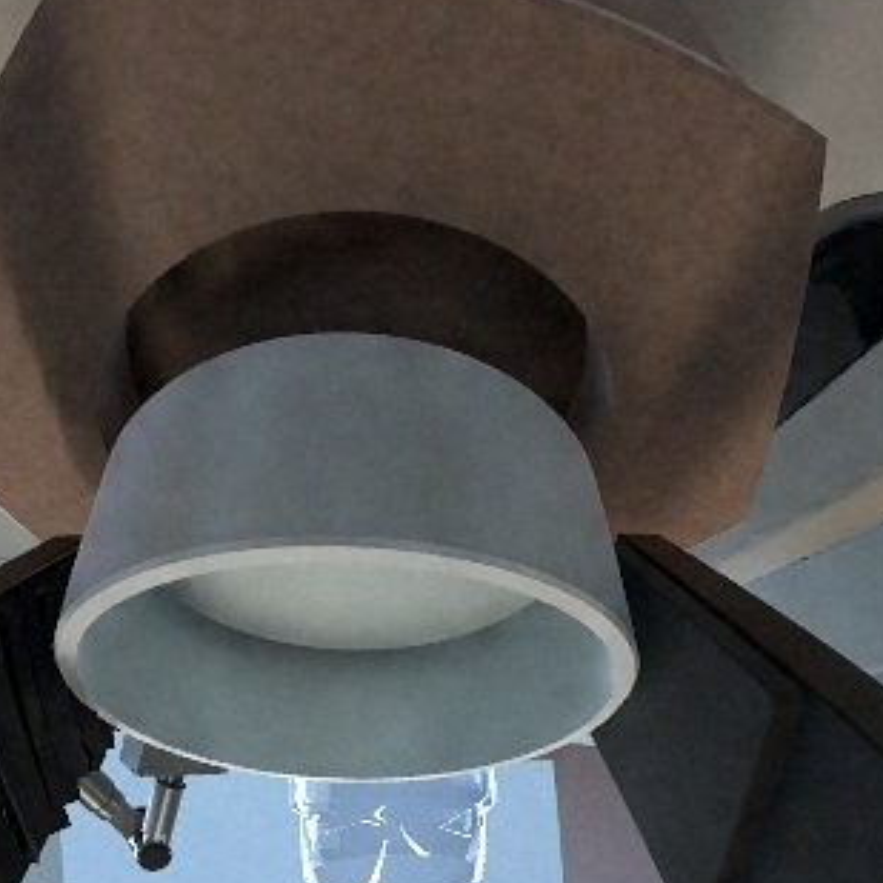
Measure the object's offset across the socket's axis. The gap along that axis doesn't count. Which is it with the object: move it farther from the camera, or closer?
Move it closer to the camera, 8 mm.
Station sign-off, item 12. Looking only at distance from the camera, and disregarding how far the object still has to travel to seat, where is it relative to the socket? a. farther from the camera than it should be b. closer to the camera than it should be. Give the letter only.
a
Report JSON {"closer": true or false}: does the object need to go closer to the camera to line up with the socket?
{"closer": true}
